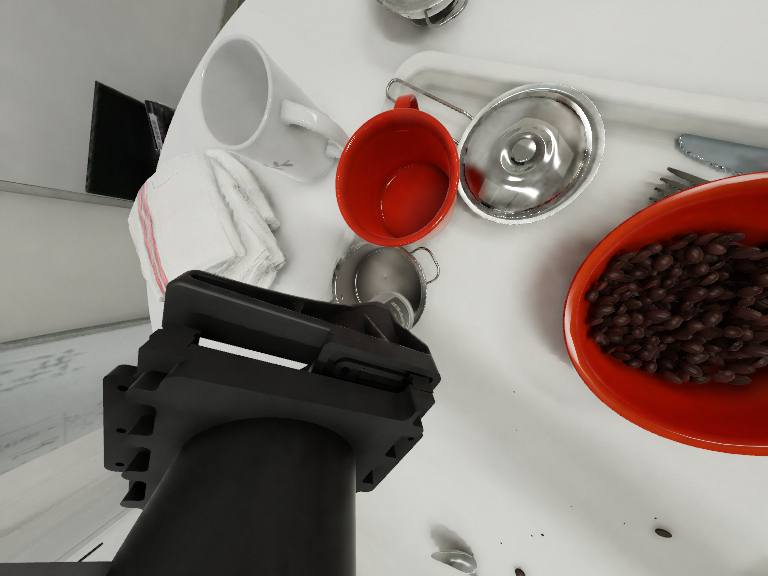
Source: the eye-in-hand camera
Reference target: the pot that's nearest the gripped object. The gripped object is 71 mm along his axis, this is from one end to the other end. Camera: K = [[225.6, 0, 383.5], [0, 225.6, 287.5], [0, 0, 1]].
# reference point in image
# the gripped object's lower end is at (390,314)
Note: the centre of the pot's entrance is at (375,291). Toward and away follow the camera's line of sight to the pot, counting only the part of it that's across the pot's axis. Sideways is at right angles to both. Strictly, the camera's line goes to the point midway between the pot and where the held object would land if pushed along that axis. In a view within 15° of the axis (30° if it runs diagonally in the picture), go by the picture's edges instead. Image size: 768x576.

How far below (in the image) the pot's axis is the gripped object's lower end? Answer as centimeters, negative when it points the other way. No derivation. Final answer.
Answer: 2.61

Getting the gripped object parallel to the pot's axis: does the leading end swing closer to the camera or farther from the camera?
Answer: farther
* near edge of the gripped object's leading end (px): (410,303)
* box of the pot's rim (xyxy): [335, 243, 422, 336]
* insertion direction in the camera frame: [0.34, -0.14, 0.93]
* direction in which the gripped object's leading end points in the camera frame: [0.42, -0.18, 0.89]
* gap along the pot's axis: 0.49 cm
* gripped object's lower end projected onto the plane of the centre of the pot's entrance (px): (392,313)
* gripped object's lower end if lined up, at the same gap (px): (373,292)
